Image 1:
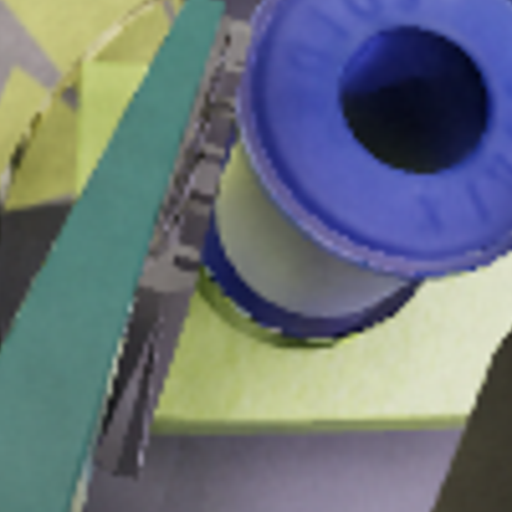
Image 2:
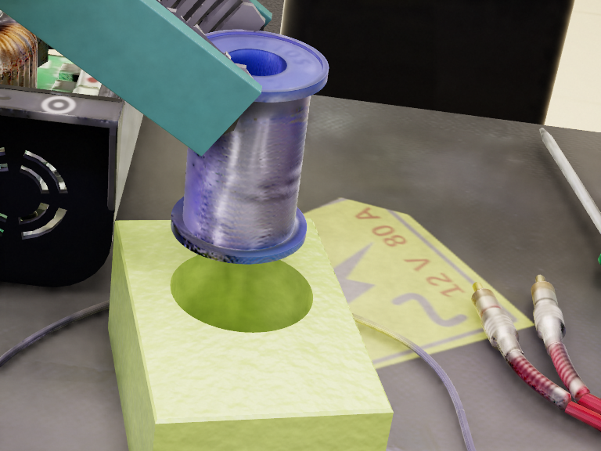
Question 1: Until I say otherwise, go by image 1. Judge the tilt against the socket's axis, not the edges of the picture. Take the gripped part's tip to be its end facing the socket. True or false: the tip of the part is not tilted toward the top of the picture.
False
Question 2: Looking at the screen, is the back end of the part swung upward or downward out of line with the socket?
downward
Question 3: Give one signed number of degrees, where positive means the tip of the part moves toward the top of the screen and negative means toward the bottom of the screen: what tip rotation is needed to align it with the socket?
-2
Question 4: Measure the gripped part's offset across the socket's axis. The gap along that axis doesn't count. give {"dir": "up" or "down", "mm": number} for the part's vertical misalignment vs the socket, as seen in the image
{"dir": "down", "mm": 2.9}
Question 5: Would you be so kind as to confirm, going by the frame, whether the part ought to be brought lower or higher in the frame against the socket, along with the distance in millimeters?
Higher, 2.9 mm
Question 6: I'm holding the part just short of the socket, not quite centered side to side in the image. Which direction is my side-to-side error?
Leftward.
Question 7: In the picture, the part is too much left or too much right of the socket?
Too much left
